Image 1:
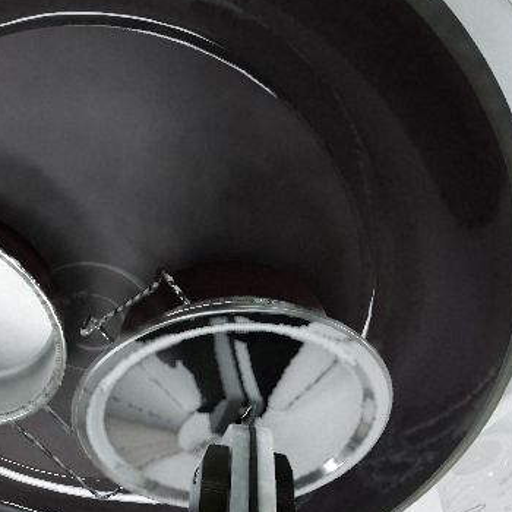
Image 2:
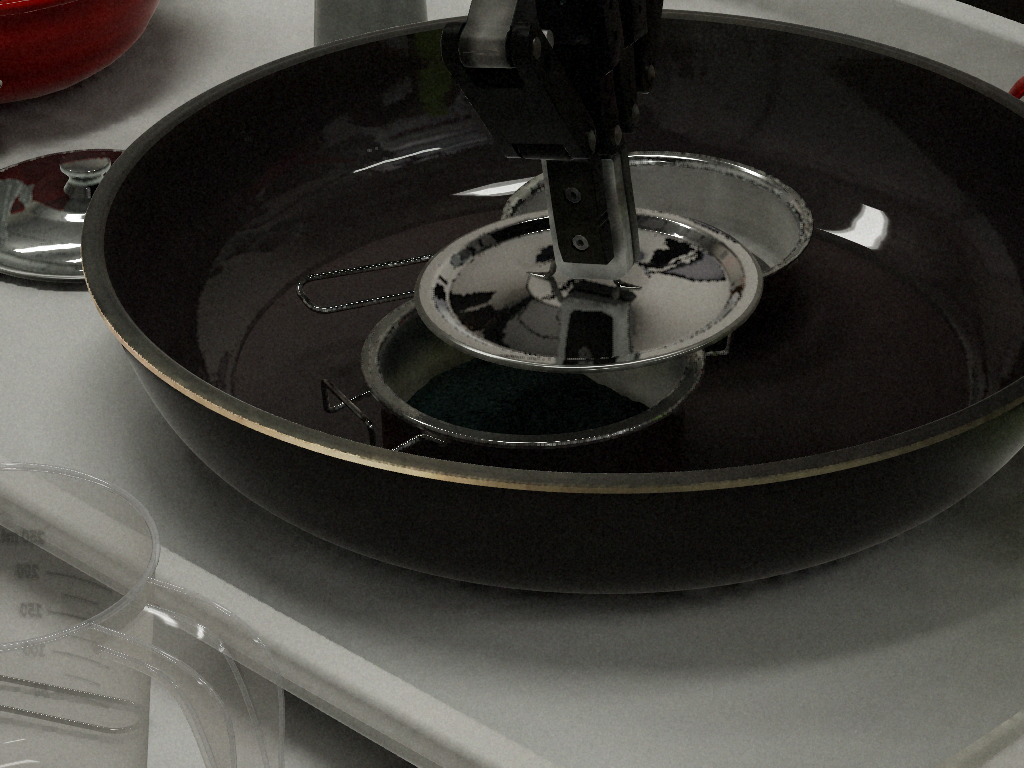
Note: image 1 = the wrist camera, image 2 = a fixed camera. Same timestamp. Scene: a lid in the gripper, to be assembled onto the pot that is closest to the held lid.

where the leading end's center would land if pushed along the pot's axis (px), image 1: (229, 381)
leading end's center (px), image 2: (588, 293)
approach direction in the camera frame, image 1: [-0.01, -0.61, 0.80]
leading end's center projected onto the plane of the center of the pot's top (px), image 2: (588, 354)
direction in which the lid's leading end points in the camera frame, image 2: [0.05, 0.87, 0.49]
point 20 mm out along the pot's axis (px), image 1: (236, 456)
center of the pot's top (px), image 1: (231, 412)
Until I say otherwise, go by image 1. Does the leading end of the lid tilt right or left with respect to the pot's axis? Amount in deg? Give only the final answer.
right, 1°
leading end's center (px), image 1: (234, 426)
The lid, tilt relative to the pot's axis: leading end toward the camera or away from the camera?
toward
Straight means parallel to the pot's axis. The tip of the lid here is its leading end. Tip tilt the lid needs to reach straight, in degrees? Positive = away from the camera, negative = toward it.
+2°
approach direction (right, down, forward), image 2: [0.01, 0.87, 0.50]
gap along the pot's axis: 20.1 mm
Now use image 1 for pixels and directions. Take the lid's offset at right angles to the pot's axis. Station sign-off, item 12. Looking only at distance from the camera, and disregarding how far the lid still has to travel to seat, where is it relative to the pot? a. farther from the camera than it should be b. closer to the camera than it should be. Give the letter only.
b
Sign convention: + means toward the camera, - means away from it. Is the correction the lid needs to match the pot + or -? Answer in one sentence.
The correction is -.
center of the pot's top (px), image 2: (532, 354)
